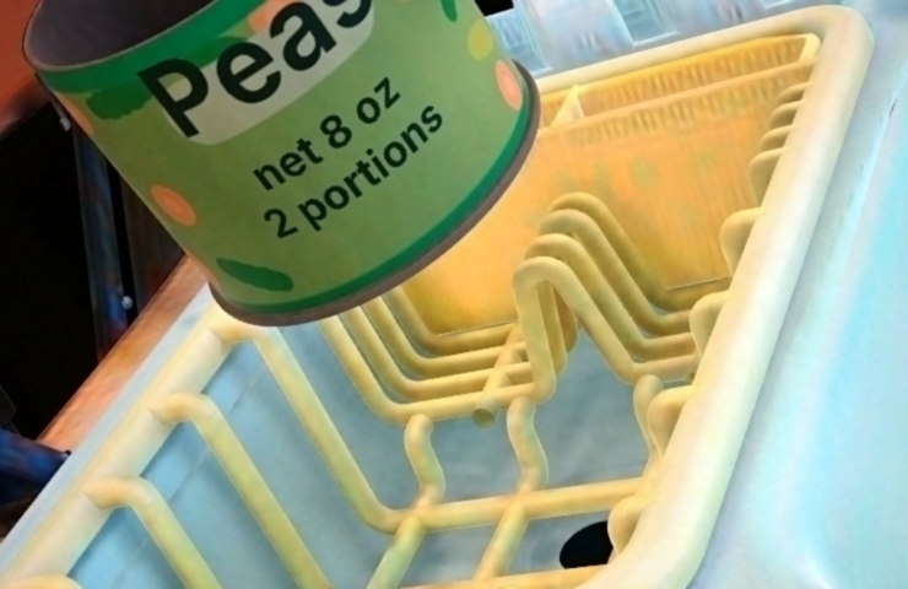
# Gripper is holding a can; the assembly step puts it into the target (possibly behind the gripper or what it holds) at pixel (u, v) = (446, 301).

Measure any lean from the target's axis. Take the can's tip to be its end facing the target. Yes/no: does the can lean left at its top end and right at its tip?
yes

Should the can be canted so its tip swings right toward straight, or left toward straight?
Left

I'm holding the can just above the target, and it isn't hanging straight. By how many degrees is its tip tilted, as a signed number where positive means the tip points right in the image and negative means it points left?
7°

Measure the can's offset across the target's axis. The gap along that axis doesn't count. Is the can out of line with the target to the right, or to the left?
left

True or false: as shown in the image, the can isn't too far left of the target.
False

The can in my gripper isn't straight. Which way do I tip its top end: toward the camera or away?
Away from the camera.

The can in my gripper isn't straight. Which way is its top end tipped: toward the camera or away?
Toward the camera.
